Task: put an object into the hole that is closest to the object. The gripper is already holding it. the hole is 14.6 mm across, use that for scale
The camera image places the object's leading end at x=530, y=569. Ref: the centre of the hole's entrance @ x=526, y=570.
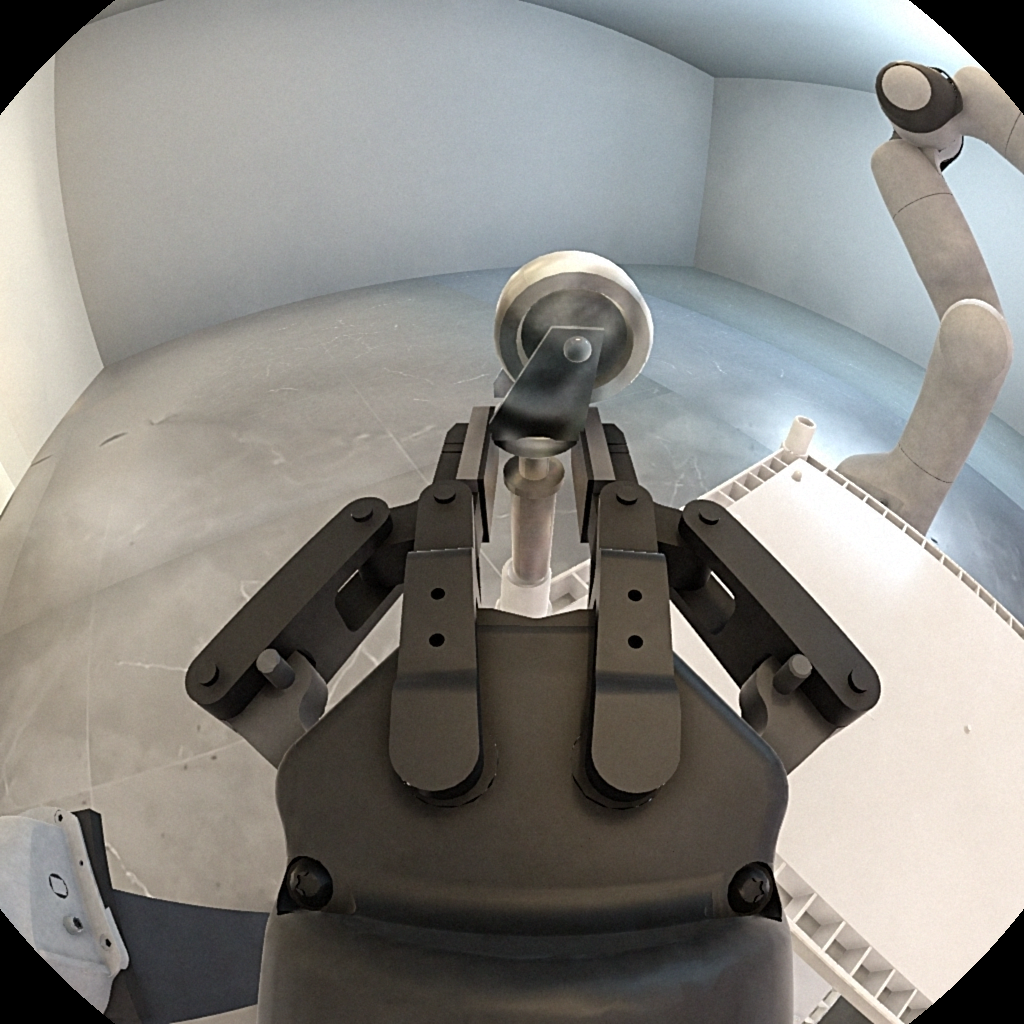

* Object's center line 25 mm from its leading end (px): x=533, y=529
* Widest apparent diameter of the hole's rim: 38 px
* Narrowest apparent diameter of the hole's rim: 28 px
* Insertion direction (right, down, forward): [-0.03, 0.76, 0.65]
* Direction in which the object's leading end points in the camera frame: [0.00, 0.67, 0.74]
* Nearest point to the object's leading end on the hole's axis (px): x=527, y=566
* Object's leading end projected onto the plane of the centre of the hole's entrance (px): x=530, y=573

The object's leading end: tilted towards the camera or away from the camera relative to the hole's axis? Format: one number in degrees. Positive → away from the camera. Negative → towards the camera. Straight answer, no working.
+7

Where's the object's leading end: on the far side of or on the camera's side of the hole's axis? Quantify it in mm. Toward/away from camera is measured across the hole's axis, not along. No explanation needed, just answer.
1.6 mm to the camera's side
